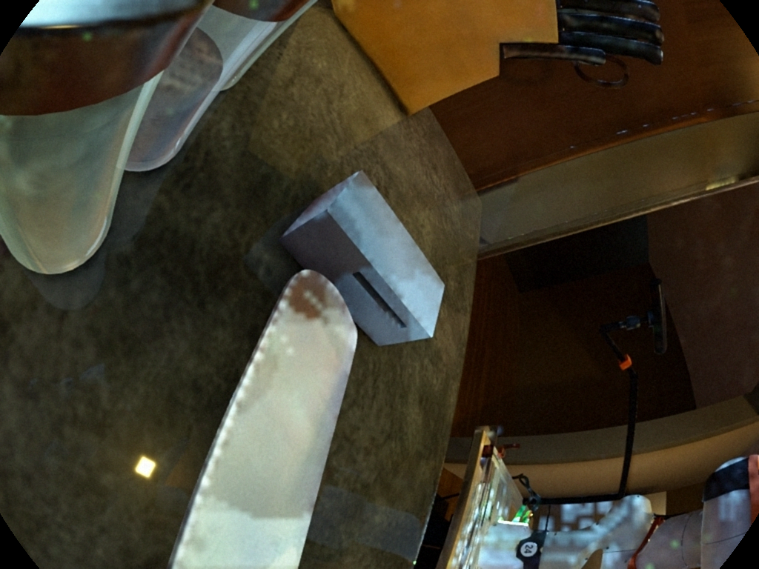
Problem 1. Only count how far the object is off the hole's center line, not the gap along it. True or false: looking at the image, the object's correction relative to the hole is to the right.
True
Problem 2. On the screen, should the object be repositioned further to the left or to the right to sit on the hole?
It should be repositioned further to the right.
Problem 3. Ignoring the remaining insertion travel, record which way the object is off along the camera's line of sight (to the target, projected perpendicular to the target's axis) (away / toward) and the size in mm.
Toward, 6.7 mm
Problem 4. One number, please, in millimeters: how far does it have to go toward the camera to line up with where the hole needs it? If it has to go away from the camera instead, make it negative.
-6.7 mm
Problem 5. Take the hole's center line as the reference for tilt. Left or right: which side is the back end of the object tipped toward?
Right
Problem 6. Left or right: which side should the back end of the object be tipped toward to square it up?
Left
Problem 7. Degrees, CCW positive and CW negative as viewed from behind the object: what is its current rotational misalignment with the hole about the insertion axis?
-2°
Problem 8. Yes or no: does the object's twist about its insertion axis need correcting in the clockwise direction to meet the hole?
No
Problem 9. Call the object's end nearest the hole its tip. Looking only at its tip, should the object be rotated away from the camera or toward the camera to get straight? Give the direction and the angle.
Toward the camera, 22°
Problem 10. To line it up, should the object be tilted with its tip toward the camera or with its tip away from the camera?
Tilt it 22° with its tip toward the camera.
